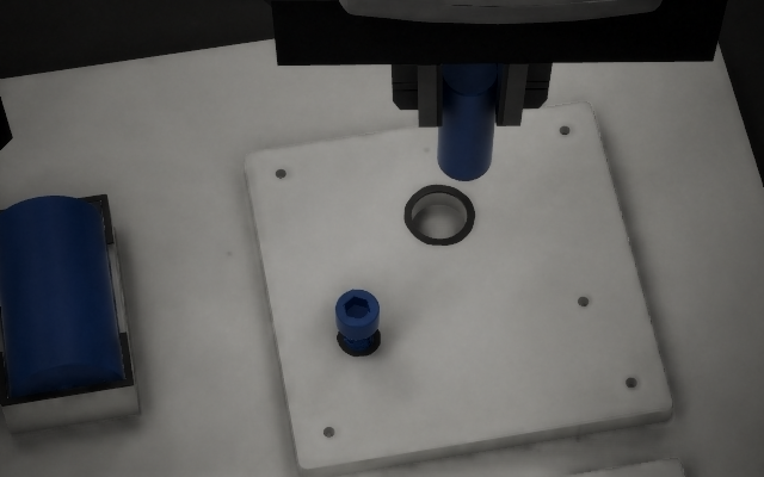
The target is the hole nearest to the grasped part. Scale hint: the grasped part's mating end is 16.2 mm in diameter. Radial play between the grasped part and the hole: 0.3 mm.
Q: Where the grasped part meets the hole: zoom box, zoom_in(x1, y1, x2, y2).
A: zoom_in(340, 0, 640, 300)
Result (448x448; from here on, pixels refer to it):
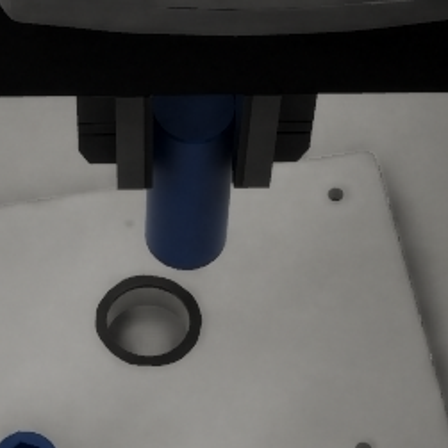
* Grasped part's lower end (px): [185, 235]
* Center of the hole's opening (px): [148, 320]
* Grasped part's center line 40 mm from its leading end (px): [192, 133]
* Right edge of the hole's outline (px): [189, 322]
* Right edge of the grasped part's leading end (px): [226, 237]
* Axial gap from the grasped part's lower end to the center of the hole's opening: 33.7 mm
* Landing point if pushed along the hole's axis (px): [180, 322]

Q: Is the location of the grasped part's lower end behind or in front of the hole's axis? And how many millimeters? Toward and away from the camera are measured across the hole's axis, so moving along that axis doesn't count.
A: In front, 0.2 mm

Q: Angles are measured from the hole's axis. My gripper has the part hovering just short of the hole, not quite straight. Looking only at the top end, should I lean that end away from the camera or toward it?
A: Away from the camera.

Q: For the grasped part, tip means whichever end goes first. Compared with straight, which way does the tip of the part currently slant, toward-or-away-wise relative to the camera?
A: Away from the camera
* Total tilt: 4 degrees
